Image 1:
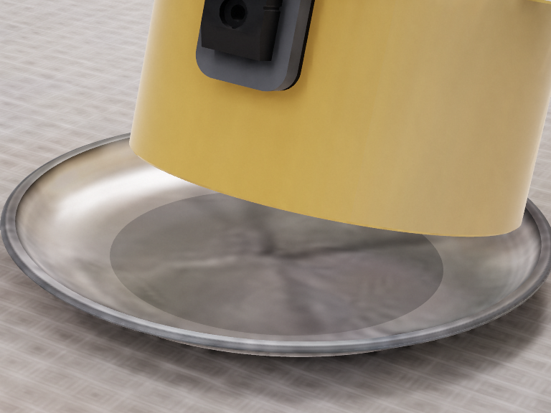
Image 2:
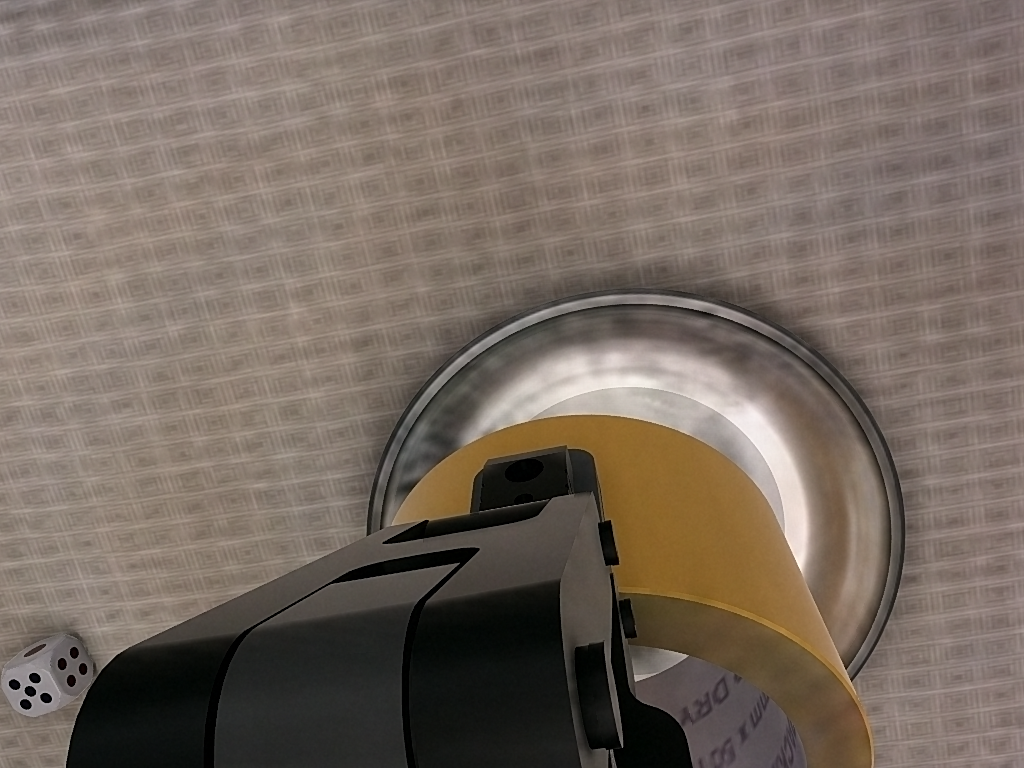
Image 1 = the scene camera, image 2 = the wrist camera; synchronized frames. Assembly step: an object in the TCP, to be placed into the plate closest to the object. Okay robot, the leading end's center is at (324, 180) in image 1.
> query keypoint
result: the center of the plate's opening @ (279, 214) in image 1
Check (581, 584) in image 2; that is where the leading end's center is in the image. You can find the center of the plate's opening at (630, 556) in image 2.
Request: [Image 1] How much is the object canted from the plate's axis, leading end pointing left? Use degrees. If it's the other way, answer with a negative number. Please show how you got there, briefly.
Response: Leading end at (324, 180)
30 mm back along its center line: (349, 60)
If it were straight, that would be at (332, 63)
The difference has a component of 17.3 px right
At about 4.18 px/mm, that's 17.3 / 4.18 = 4.1 mm
Its rear end leans asin(4.1 / 30) = 8° that way, so its leading end points left
Answer: 8
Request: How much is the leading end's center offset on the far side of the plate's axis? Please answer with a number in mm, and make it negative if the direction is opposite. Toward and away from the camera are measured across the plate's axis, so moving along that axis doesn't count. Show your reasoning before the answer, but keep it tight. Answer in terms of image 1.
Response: Image 1: leading end at (324, 180), plate at (279, 214)
Image 2: leading end at (581, 584), plate at (630, 556)
Let g be the gap along the axis, d the offset away from image 1's camera, and s the offset to the right in image 1
s ≈ 10.8 mm
In image 1 it looks 9.0 mm out along the axis: 0.92 g + 0.4 d - 0.01 s = 9.0
In image 2 it looks 4.4 mm out along the axis: 0.44 g + 0.8 d + 0.4 s = 4.4
Solving: g = 13.0 mm, d = -7.0 mm
Answer: -7.0
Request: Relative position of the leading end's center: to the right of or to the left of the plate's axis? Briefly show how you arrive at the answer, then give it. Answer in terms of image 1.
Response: Leading end at (324, 180), plate at (279, 214)
Gap along the axis ≈ 13.1 mm
Pushed straight in, it lands at (321, 228)
Its miss has a component of 43.1 px right
Scale that way ≈ 3.98 px/mm
Offset = 43.1 / 3.98 = 10.8 mm
Answer: right
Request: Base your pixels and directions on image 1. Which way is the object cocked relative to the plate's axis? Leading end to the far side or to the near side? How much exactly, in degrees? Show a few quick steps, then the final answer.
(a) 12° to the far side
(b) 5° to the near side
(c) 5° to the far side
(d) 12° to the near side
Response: If it were straight, the object would be seen about 68° from end-on
It's seen about 80° from end-on
Its rear end leans 80 - 68 = 12° to the far side, so its leading end points to the near side
Answer: d
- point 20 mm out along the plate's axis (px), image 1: (283, 140)
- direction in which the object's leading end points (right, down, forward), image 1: [-0.19, 0.96, 0.19]
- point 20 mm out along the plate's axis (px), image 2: (638, 595)
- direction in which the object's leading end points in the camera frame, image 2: [0.03, -0.47, 0.88]
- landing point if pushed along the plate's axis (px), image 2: (580, 560)
